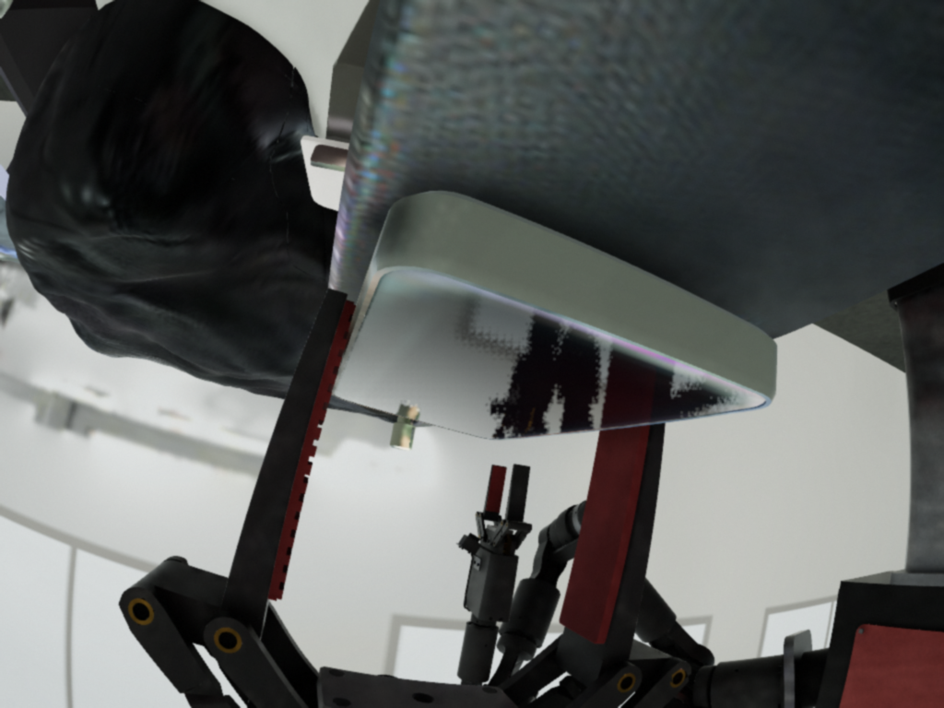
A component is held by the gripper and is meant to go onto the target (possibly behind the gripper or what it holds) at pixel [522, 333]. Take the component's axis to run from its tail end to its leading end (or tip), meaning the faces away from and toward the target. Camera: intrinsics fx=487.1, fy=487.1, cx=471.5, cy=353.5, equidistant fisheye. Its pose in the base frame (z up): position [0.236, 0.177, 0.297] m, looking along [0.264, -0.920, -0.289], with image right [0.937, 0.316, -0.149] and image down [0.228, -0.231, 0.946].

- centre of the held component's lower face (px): [479, 358]
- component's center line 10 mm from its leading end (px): [472, 390]
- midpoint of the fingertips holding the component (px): [509, 324]
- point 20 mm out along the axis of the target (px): [514, 395]
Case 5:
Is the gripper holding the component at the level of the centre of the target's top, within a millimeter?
no
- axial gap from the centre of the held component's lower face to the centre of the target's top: 10.2 mm
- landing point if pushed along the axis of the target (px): [484, 327]
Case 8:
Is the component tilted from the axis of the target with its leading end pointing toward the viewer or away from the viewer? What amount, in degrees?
0.6° toward
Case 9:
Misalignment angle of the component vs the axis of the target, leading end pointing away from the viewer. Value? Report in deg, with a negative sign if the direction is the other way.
-0.6
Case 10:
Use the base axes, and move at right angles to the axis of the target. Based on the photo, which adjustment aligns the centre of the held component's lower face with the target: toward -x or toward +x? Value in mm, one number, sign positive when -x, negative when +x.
-11.5
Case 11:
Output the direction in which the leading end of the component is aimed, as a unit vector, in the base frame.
[0.06, 0.03, -1.00]
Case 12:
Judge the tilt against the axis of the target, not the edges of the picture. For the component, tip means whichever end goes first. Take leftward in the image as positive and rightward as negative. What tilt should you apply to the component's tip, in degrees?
4.0°
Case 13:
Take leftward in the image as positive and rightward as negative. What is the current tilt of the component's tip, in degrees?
-4.0°
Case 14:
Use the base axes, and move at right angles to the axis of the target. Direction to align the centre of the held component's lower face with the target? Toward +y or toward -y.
+y
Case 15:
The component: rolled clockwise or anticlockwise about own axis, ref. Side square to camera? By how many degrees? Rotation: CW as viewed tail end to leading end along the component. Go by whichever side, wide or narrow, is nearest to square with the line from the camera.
16.5° clockwise
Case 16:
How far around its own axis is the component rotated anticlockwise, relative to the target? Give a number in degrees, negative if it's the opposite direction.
-0.6
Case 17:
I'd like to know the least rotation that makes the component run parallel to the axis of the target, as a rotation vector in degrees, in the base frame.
[-2, 4, 0]
